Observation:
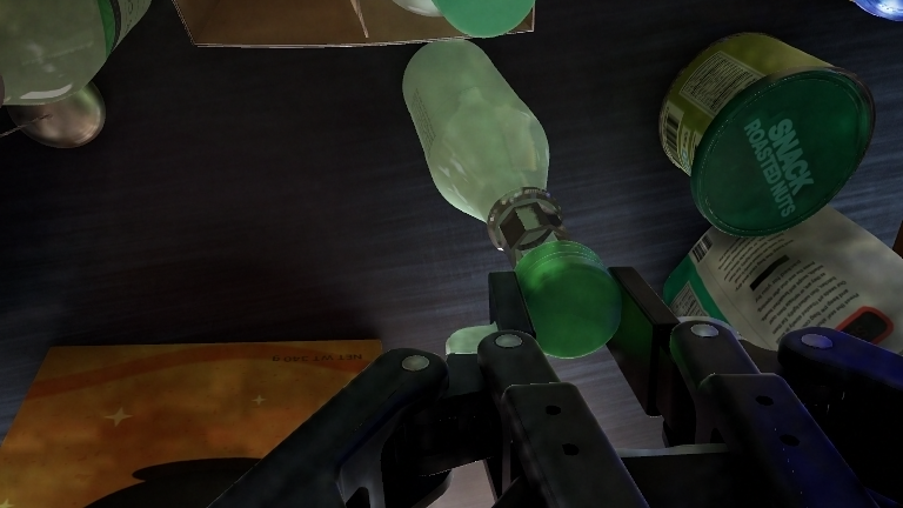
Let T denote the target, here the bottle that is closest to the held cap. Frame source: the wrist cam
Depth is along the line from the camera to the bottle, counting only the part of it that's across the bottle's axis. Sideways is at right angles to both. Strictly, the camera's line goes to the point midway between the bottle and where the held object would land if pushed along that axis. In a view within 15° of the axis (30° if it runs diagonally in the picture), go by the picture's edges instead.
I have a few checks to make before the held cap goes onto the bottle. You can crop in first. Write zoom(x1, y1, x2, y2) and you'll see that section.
zoom(440, 120, 690, 370)
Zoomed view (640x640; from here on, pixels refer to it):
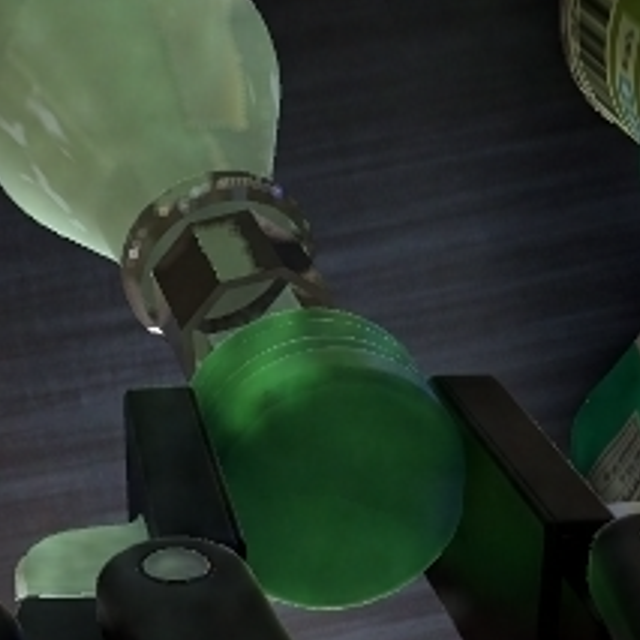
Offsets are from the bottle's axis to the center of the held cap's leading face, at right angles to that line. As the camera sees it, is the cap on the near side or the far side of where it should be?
the near side
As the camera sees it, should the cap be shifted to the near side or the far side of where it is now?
the far side
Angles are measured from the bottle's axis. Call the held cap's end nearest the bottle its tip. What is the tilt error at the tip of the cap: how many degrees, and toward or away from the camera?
15° away from the camera
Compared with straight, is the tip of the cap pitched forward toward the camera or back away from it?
The tip is pitched back away from the camera.
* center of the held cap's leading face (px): (298, 419)
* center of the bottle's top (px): (258, 338)
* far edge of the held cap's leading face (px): (350, 514)
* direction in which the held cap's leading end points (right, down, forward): [-0.06, -0.35, 0.93]
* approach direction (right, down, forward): [-0.19, -0.55, 0.82]
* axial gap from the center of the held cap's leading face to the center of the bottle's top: 30.8 mm
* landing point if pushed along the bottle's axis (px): (216, 268)
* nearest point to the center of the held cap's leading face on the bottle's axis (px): (344, 493)
